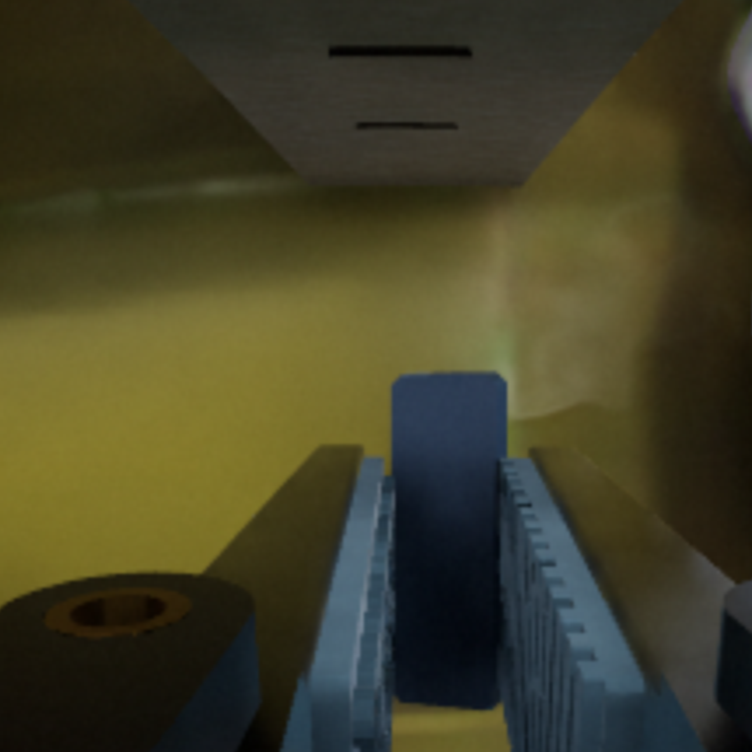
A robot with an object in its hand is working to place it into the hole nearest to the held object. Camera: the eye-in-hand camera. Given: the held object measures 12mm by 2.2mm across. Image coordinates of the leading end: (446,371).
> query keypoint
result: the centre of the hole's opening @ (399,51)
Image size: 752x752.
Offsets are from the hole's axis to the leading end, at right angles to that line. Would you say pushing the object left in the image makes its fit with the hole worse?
No

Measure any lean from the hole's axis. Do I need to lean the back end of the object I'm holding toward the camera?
No.

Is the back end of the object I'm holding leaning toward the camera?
Yes.

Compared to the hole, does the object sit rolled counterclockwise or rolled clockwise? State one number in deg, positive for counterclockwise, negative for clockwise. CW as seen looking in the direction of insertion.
23

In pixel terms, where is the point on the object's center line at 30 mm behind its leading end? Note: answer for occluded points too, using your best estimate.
(445,666)

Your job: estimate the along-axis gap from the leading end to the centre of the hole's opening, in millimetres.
32.7 mm

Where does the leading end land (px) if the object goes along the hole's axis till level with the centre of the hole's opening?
(451,51)

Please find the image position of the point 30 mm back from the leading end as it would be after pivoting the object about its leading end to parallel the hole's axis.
(443,657)
